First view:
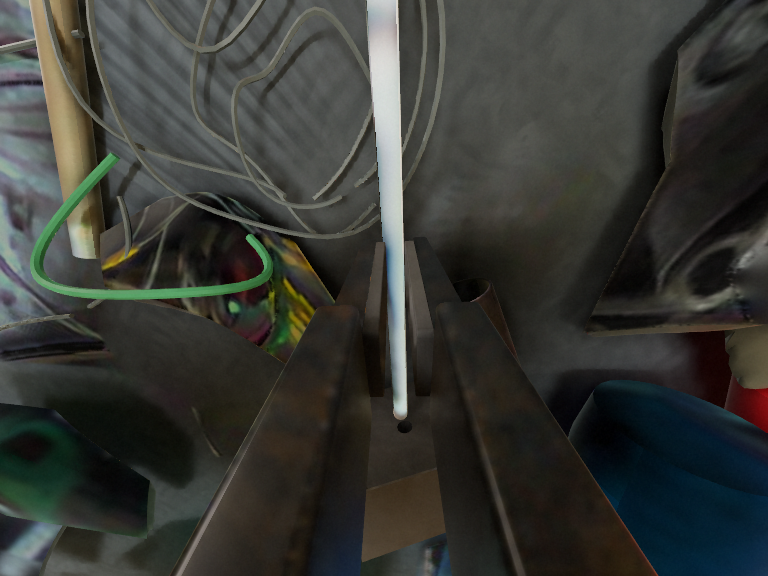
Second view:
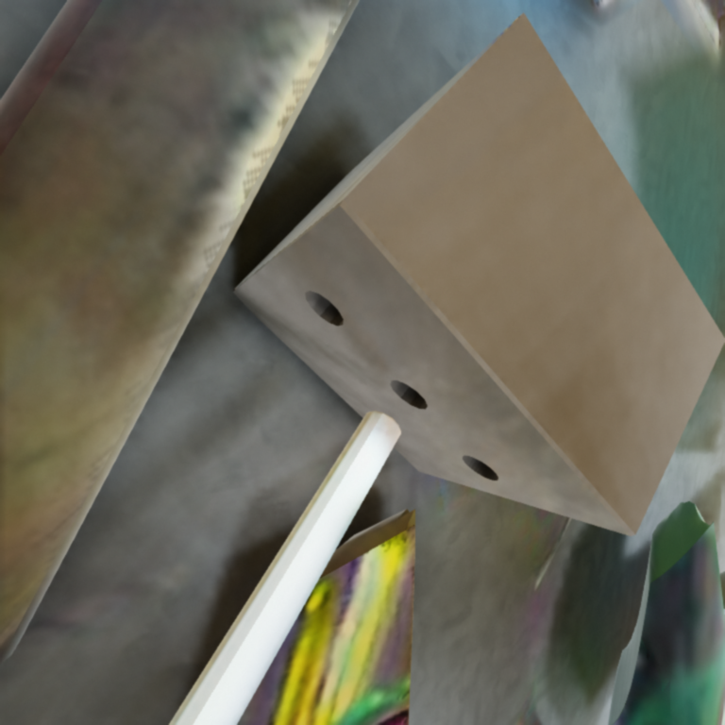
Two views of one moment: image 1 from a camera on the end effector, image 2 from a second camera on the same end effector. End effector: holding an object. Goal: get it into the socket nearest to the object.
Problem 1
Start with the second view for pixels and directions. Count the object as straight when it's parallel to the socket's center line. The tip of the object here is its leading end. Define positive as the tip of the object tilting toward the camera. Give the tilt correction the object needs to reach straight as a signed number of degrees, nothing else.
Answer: 13
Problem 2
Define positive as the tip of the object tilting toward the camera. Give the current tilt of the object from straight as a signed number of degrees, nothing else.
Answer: -13
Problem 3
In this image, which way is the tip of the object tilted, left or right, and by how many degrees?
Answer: Left, 5 degrees
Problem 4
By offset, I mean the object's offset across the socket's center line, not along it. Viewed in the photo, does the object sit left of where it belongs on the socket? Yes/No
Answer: Yes
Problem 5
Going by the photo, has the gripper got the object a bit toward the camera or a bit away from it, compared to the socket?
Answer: A bit away from the camera, 3.2 mm.
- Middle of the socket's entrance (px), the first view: (404, 426)
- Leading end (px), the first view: (400, 414)
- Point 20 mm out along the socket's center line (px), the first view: (400, 397)
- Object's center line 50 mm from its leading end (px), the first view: (397, 349)
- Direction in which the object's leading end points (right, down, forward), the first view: [0.06, 0.86, 0.50]
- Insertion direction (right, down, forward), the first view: [0.14, 0.95, 0.28]
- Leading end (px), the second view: (384, 422)
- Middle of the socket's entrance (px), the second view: (408, 394)
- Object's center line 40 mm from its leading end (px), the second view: (263, 624)
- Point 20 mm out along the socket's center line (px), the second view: (346, 479)
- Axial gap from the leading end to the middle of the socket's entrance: 6.5 mm
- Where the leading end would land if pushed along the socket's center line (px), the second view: (402, 397)
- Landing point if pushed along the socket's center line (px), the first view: (401, 423)
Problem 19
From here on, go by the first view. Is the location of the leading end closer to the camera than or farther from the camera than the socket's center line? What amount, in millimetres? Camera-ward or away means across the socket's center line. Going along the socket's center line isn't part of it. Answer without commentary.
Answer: Farther, 2.9 mm
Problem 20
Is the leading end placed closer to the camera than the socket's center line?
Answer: No
